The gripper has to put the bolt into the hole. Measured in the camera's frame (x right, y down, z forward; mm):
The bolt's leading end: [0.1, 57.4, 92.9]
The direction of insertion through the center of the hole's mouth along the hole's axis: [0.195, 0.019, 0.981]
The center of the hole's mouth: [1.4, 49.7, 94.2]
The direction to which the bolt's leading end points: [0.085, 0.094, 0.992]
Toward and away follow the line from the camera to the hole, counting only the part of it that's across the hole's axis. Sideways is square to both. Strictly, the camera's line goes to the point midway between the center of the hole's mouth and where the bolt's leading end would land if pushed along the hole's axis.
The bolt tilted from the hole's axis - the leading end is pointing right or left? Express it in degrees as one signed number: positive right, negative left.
-5
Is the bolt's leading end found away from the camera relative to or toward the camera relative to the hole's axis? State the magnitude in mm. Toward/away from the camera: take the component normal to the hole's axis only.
Away, 8 mm
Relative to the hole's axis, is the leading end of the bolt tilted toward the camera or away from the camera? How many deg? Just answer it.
Away, 6°
